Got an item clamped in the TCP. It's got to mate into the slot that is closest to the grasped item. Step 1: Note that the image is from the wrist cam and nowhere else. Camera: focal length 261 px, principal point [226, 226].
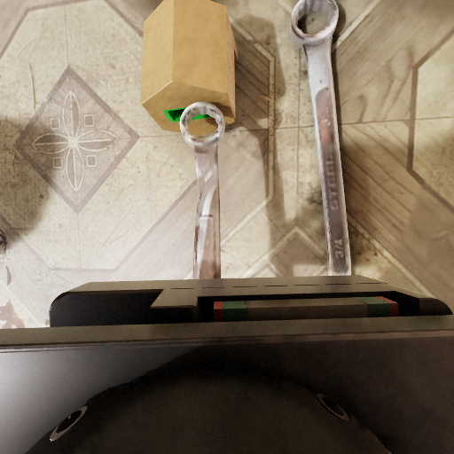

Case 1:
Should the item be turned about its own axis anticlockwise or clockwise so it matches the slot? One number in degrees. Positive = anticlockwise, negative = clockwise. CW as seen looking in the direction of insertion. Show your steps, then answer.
Across its leading end, its midline runs from [192, 105] to [213, 105]
Matched to the slot, that would run from [192, 106] to [213, 103]
So it's rolled about 12° clockwise
=> 12

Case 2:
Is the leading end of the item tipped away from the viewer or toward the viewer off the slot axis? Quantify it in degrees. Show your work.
If it were straight, the item would be seen about 56° from end-on
It's seen about 60° from end-on
Its rear end leans 60 - 56 = 4° away from the viewer, so its leading end points toward the viewer
=> toward, 4°

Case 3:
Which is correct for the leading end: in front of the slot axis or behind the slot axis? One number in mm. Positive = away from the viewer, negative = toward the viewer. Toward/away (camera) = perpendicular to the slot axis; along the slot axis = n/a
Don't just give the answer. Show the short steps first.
Leading end at [202, 105], slot at [190, 113]
Gap along the axis ≈ 0.9 mm
Pushed straight in, it lands at [202, 103]
Its miss has a component of 10.9 px toward the viewer
Scale that way ≈ 1.08 px/mm
Offset = 10.9 / 1.08 = 10.1 mm
=> -10.1
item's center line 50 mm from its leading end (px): [203, 197]
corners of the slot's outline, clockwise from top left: [166, 111], [209, 105], [213, 116], [173, 121]
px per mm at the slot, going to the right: 1.8
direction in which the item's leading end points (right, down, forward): [-0.01, -1.00, 0.08]
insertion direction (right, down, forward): [-0.01, -0.99, 0.15]
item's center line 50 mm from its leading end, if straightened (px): [202, 195]
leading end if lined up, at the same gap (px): [190, 115]
